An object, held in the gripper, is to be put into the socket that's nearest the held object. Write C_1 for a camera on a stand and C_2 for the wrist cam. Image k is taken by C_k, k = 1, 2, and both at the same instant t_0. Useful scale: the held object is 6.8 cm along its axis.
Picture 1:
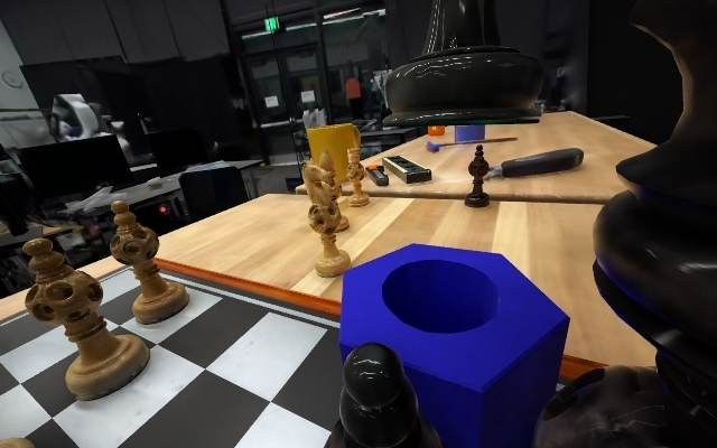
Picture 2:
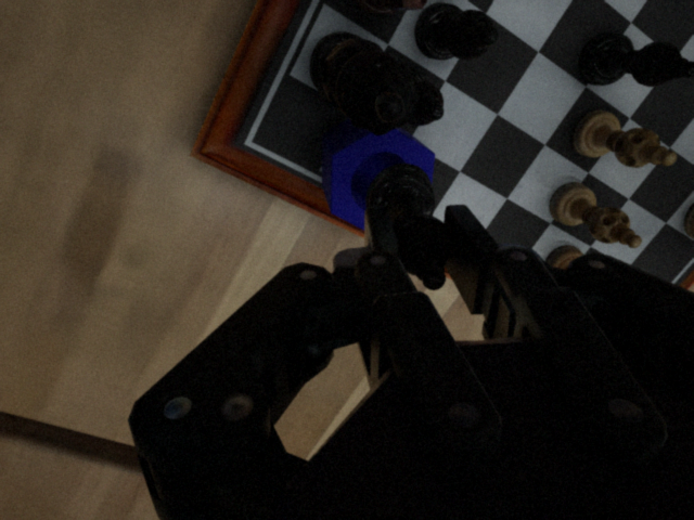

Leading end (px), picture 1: (451, 125)
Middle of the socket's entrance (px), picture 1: (434, 289)
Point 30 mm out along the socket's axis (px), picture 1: (433, 184)
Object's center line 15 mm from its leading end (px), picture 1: (459, 35)
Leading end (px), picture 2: (400, 197)
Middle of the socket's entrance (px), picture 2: (382, 184)
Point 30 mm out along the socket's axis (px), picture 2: (396, 204)
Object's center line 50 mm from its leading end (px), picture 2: (423, 253)
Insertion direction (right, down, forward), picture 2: [-0.14, -0.44, 0.88]
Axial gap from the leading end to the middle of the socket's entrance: 43.3 mm
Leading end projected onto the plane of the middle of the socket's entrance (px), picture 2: (379, 169)
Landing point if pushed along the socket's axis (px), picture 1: (450, 306)

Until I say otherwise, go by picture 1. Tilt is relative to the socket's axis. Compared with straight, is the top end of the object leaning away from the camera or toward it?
Away

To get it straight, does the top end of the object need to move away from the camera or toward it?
Toward

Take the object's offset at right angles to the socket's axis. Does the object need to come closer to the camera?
No.

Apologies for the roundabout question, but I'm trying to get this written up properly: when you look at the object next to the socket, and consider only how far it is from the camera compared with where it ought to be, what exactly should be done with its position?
Move it farther from the camera

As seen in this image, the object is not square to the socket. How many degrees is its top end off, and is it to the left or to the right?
5 degrees, to the right

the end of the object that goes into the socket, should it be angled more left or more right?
right

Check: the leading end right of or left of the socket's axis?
Right

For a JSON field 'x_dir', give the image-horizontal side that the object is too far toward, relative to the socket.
right
